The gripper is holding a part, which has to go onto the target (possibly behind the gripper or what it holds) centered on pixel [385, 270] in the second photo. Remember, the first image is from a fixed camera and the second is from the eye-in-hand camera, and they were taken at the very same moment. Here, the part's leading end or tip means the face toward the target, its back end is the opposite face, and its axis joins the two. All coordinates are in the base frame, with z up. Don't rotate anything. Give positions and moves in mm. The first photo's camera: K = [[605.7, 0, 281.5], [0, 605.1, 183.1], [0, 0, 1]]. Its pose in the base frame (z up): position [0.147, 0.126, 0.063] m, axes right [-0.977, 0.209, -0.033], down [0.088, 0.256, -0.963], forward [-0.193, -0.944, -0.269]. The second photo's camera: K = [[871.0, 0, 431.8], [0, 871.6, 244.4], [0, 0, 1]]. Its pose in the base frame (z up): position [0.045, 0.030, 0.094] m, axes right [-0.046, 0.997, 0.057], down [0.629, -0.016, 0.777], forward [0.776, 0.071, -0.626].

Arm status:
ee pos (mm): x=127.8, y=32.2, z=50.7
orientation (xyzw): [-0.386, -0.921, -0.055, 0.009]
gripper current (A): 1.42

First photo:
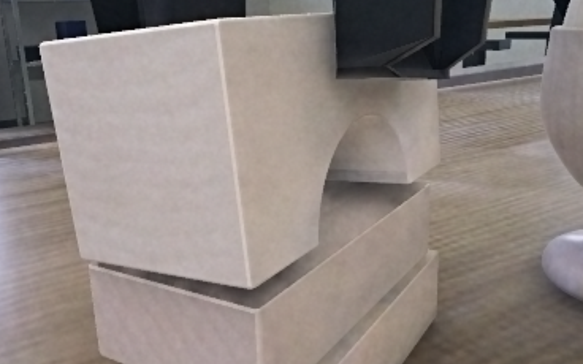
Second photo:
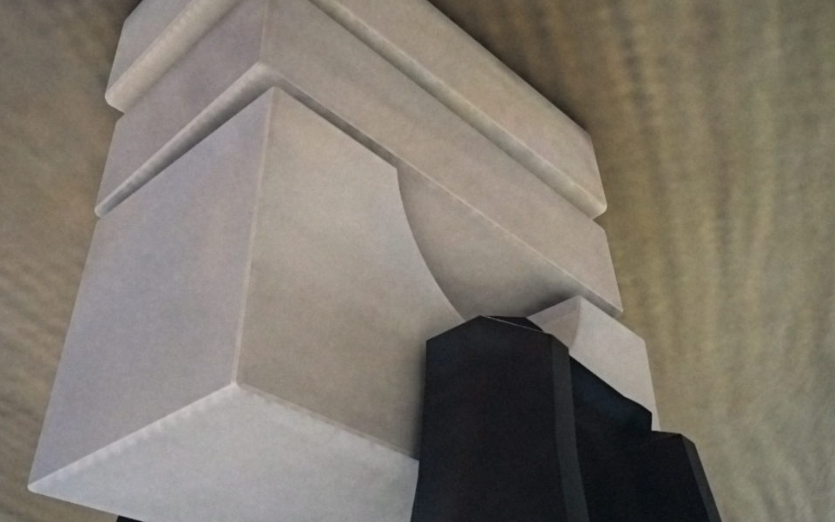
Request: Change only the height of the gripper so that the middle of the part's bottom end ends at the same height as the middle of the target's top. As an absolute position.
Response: x=127.8, y=32.2, z=48.2
